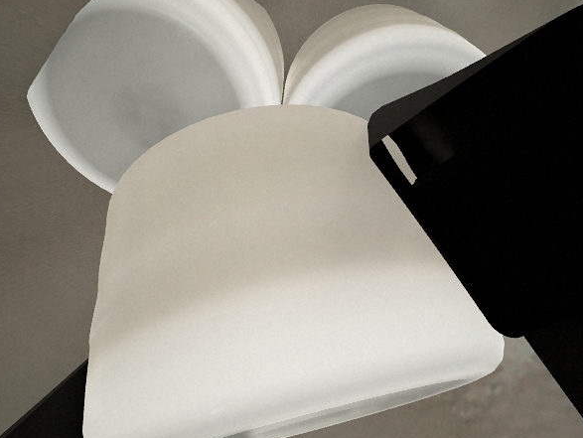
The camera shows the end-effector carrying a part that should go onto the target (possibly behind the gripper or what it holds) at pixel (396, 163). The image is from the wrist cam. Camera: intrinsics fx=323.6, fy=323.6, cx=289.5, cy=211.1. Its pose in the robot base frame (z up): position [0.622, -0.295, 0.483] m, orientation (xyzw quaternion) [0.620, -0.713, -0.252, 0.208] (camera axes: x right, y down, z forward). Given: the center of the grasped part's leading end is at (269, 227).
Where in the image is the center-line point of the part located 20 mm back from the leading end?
(292, 334)
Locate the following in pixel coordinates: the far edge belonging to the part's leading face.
(293, 281)
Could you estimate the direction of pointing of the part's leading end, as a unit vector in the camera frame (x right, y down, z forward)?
[-0.21, -0.79, 0.58]
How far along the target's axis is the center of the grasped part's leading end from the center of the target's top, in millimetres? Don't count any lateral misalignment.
18.8 mm
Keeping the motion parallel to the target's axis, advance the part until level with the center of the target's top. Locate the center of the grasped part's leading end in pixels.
(274, 175)
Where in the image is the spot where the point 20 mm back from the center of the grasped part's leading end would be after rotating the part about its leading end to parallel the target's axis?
(259, 321)
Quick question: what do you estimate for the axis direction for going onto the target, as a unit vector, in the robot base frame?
[0.00, 0.00, -1.00]
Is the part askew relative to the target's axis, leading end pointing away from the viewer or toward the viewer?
Toward
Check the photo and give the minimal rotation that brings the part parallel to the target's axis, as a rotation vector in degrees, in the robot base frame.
[-11, 17, 0]
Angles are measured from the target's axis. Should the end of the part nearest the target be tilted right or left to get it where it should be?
right
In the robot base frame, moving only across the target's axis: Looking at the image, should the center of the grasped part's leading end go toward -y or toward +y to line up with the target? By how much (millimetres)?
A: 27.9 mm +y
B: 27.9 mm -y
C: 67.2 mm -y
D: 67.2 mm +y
B
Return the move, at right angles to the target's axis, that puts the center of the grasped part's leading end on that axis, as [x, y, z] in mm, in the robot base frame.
[-0.7, -27.9, 0.0]
